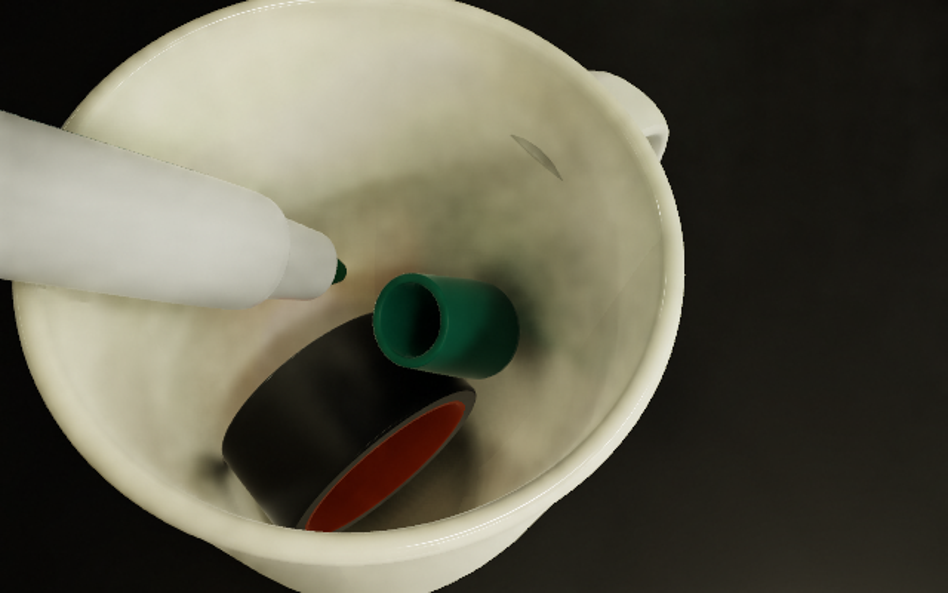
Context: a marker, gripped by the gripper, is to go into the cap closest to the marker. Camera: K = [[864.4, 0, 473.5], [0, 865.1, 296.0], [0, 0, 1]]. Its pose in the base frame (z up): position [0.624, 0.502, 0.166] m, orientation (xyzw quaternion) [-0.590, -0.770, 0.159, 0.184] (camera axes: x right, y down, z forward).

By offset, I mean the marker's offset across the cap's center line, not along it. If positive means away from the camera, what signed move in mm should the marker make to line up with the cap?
-8.2 mm
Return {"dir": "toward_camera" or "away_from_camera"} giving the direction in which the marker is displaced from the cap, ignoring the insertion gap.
{"dir": "away_from_camera"}
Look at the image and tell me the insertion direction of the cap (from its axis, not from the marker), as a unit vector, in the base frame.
[-0.41, 0.54, -0.73]
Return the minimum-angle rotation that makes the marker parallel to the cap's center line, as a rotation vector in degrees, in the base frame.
[3, 0, -1]
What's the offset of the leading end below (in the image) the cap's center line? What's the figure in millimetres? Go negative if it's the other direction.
-5.6
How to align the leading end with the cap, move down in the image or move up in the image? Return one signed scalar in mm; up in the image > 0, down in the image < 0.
-5.6
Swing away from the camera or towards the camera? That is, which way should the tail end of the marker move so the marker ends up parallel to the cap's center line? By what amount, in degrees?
3° away
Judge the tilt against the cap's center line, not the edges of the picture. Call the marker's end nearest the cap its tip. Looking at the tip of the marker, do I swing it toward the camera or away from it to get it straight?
Toward
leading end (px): (340, 272)
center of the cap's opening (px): (408, 320)
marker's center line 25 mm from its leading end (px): (226, 247)
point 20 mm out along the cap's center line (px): (326, 306)
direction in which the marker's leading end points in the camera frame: [0.51, 0.12, 0.85]
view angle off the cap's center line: 38°
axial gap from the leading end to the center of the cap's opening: 9.9 mm
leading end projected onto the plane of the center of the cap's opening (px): (378, 281)
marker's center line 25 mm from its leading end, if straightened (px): (220, 246)
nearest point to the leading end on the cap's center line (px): (370, 313)
